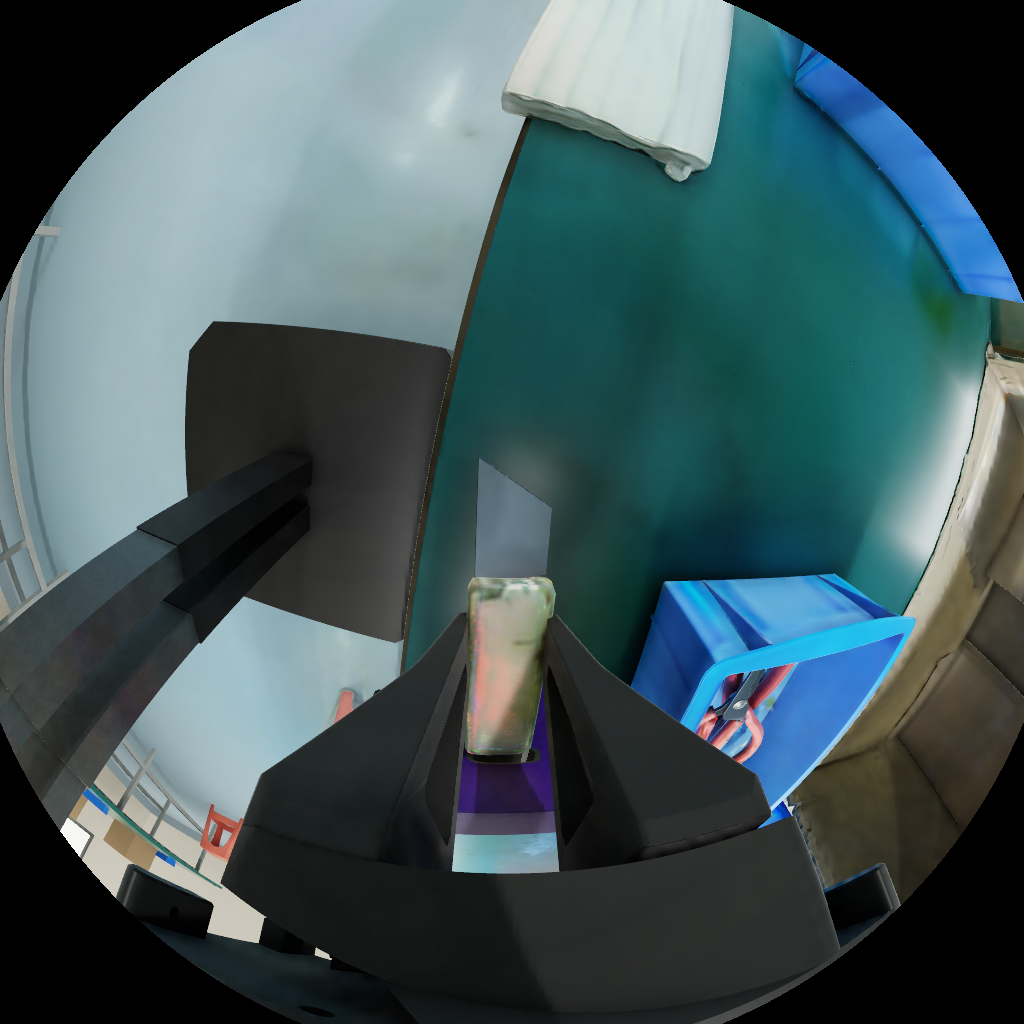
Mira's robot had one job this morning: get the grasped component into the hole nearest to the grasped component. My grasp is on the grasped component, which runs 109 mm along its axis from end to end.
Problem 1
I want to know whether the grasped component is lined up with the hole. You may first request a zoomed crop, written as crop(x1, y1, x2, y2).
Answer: crop(360, 520, 620, 780)
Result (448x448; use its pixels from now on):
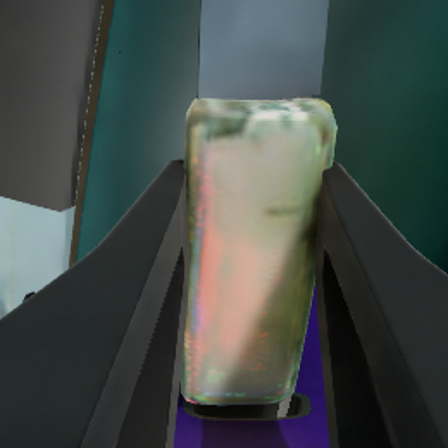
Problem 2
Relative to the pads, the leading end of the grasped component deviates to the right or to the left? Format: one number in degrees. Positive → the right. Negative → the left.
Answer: -3
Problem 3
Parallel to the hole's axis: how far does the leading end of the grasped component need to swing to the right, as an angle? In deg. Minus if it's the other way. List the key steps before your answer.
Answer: Leading end at [236, 396]
50 mm back along its center line: [250, 237]
If it were straight, that would be at [258, 242]
The difference has a component of 8.6 px to the left
At about 5.83 px/mm, that's 8.6 / 5.83 = 1.5 mm
Its back end leans asin(1.5 / 50) = 2° that way, so its leading end points to the right
Answer: -2
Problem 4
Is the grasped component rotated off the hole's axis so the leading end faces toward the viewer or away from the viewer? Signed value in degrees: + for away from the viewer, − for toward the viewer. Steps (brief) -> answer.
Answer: If it were straight, the grasped component would be seen about 33° from end-on
It's seen about 34° from end-on
Its back end leans 34 - 33 = 1° away from the viewer, so its leading end points toward the viewer
Answer: -1
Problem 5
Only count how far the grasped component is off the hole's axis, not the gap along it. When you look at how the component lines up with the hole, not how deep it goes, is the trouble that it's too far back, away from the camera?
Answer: No
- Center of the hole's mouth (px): [247, 405]
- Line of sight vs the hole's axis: 32°
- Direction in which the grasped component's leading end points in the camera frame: [-0.07, 0.94, 0.34]
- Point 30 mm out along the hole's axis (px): [260, 329]
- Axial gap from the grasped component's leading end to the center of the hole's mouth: 6.1 mm
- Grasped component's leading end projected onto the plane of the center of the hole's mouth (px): [234, 410]
